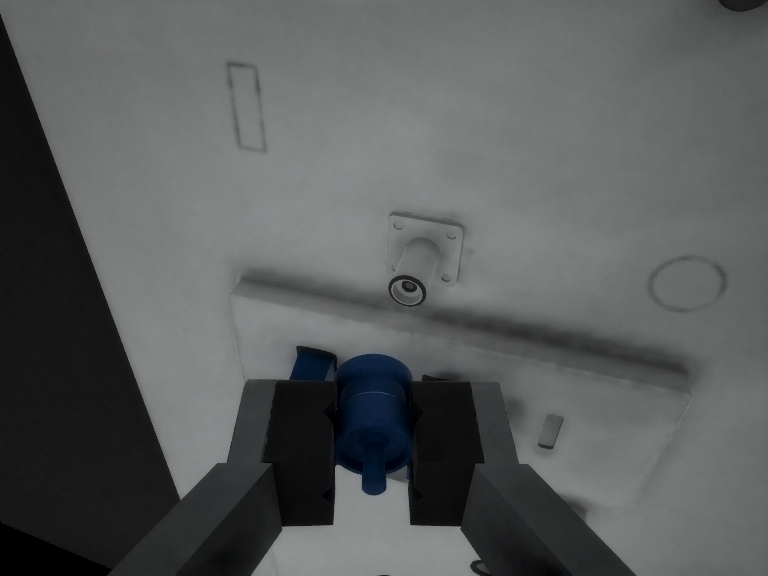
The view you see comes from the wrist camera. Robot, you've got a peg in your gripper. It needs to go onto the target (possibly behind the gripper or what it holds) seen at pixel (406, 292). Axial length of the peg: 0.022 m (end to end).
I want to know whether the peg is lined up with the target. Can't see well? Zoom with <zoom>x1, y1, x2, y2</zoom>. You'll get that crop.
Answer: <zoom>150, 220, 480, 550</zoom>
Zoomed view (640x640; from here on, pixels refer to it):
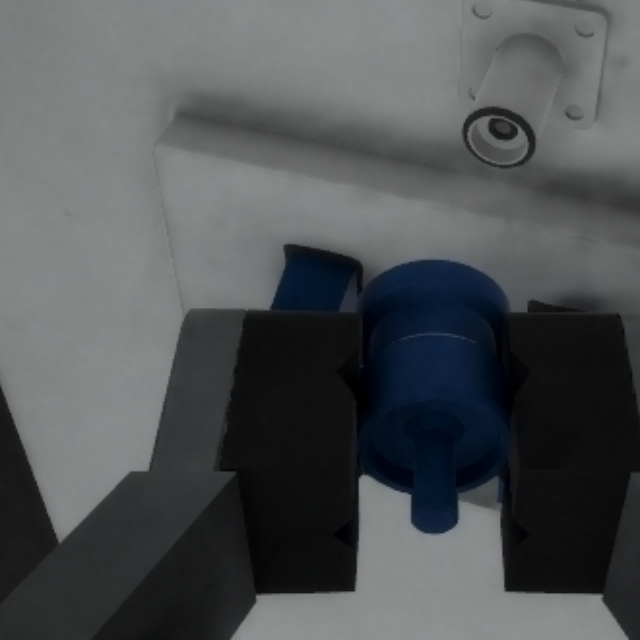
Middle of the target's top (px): (497, 140)

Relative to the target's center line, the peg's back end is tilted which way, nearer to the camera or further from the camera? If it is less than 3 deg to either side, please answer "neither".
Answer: Nearer

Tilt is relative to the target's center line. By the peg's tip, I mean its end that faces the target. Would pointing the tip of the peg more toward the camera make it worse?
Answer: No

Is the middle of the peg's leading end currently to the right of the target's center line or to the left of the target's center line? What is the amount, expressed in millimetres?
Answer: Right, 0.4 mm

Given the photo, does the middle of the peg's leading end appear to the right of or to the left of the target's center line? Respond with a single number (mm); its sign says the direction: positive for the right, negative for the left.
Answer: +0.4
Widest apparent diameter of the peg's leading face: 158 px
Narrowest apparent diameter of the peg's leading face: 115 px

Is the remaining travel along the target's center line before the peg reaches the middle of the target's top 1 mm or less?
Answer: No
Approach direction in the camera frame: [0.27, -0.60, 0.75]
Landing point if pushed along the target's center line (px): (501, 142)

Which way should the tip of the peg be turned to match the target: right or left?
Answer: Right

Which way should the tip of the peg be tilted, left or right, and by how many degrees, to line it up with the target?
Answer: Right, 15 degrees
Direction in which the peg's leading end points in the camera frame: [-0.02, -0.57, 0.82]
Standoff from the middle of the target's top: 26.3 mm
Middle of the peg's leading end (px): (432, 315)
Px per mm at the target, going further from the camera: 6.8
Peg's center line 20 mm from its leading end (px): (433, 496)
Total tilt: 18 deg
